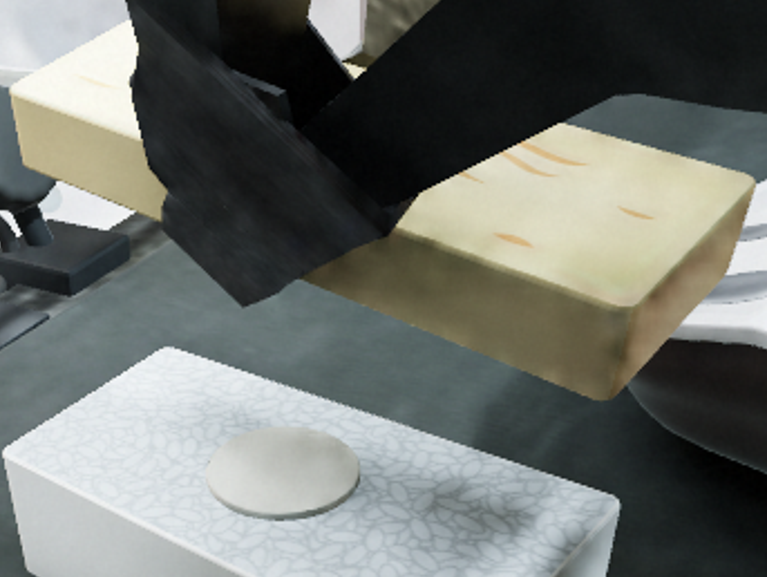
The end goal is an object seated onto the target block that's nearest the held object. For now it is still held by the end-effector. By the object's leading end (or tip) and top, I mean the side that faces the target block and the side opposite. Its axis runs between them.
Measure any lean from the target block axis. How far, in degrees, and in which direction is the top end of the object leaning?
2° to the right
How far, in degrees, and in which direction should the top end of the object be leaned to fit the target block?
2° to the left
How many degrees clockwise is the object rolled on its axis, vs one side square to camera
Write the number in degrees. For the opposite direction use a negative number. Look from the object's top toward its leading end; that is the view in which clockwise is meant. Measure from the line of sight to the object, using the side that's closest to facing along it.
+34
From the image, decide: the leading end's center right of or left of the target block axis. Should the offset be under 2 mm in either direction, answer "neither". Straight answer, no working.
right
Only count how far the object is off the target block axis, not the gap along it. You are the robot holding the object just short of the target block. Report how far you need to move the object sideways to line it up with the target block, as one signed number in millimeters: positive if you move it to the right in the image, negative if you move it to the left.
-6 mm
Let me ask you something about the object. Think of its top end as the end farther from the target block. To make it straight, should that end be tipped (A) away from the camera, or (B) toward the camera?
A
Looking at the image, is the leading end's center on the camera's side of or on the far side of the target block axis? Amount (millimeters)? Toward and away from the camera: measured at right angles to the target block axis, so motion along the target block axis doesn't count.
5 mm to the far side
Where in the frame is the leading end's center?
[332, 216]
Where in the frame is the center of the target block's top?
[282, 467]
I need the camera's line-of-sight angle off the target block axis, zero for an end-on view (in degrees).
55
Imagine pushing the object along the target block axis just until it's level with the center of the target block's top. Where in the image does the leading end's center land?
[330, 441]
